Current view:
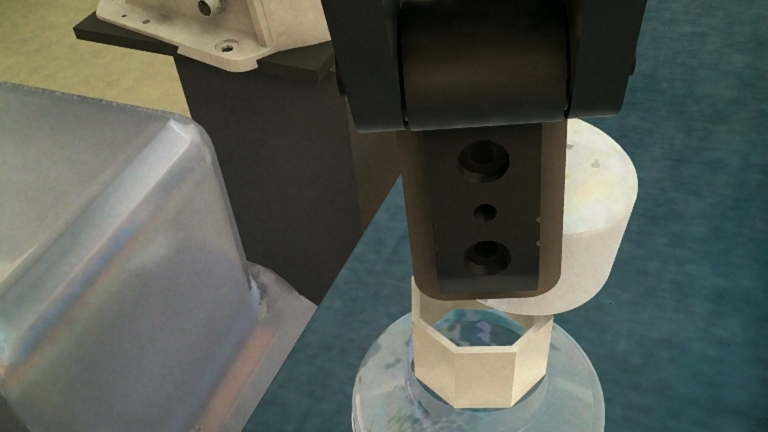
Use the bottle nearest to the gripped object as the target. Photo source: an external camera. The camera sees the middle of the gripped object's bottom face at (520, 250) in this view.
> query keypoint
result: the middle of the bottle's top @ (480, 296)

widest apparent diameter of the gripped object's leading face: 178 px
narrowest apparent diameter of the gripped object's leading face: 123 px
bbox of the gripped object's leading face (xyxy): [432, 192, 609, 319]
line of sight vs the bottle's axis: 41°
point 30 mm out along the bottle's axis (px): (482, 173)
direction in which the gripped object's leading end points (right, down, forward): [-0.03, 0.72, 0.69]
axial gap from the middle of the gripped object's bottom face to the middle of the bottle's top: 5 mm
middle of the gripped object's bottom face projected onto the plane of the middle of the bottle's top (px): (518, 268)
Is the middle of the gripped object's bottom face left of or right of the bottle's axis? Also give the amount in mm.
7 mm right
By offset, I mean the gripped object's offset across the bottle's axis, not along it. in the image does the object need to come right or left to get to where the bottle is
left
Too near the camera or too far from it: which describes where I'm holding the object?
Too far from it.
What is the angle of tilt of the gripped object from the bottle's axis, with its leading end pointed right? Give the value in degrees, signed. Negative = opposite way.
-6
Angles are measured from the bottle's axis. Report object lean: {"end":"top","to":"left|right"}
{"end":"top","to":"right"}
